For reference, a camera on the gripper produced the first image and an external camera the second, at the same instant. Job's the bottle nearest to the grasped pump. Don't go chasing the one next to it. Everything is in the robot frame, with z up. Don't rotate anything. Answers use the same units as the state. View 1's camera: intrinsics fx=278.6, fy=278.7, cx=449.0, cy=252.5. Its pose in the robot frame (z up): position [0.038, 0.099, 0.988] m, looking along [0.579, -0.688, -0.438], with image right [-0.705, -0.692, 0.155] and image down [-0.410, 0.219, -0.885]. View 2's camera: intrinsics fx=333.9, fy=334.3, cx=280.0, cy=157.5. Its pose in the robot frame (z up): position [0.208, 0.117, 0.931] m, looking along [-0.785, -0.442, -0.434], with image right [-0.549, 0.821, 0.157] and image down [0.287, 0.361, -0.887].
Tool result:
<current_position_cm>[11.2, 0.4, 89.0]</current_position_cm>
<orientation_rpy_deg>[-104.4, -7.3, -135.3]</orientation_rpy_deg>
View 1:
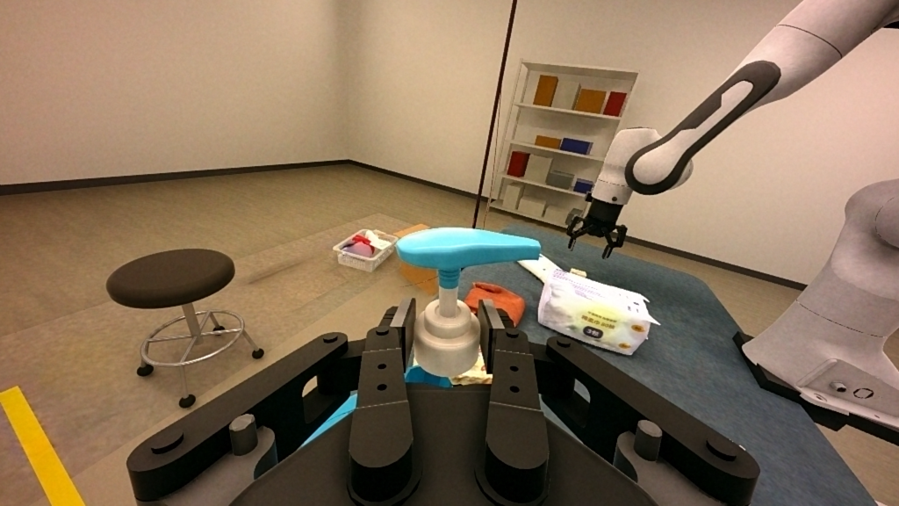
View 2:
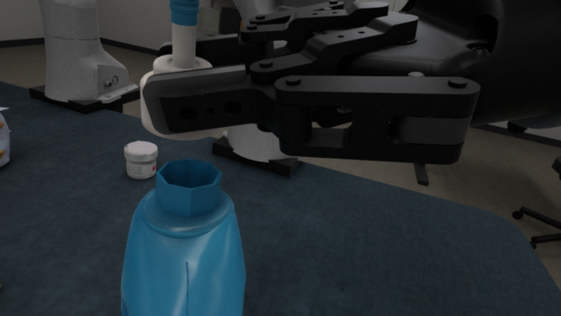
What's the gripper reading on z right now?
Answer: 89.0 cm

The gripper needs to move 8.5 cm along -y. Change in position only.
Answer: [0.0, -8.5, 0.0]

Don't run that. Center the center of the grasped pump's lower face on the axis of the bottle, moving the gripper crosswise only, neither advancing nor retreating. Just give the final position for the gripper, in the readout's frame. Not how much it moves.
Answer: [11.5, 1.3, 89.0]
